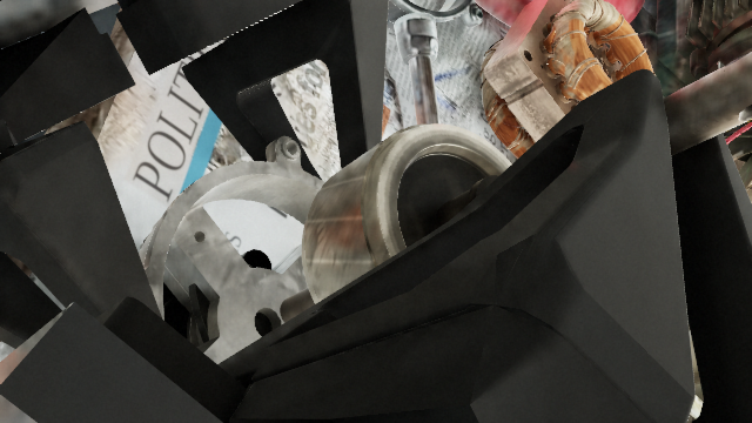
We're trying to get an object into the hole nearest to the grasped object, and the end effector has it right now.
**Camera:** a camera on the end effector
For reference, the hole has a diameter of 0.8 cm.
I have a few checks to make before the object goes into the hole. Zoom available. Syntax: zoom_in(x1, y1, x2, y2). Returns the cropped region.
zoom_in(240, 250, 370, 380)
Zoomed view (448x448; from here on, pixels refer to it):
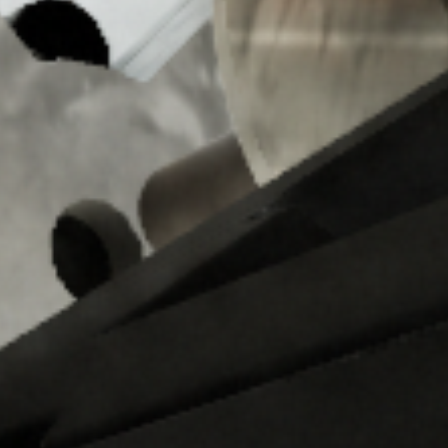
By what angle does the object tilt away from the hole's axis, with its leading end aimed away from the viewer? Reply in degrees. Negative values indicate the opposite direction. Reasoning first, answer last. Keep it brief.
Leading end at [184, 215]
10 mm back along its center line: [254, 180]
If it were straight, that would be at [267, 178]
The difference has a component of 12.2 px toward the viewer
At about 10.61 px/mm, that's 12.2 / 10.61 = 1.1 mm
Its back end leans asin(1.1 / 10) = 6° that way, so its leading end points away from the viewer
=> 6
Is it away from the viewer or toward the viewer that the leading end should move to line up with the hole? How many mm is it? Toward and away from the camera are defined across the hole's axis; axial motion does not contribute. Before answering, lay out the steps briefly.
Leading end at [184, 215], hole at [97, 254]
Gap along the axis ≈ 6.5 mm
Pushed straight in, it lands at [133, 237]
Its miss has a component of 39.3 px away from the viewer
Scale that way ≈ 10.66 px/mm
Offset = 39.3 / 10.66 = 3.7 mm
=> 3.7 mm toward
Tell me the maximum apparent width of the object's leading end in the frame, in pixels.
107
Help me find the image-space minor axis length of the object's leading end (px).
89
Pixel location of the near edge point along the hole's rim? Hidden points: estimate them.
[56, 272]
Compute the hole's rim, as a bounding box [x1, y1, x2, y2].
[52, 200, 142, 308]
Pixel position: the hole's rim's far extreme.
[137, 236]
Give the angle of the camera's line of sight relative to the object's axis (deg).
33
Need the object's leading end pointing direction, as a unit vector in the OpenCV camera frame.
[-0.57, 0.34, 0.75]
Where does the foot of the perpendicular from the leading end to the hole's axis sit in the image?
[148, 231]
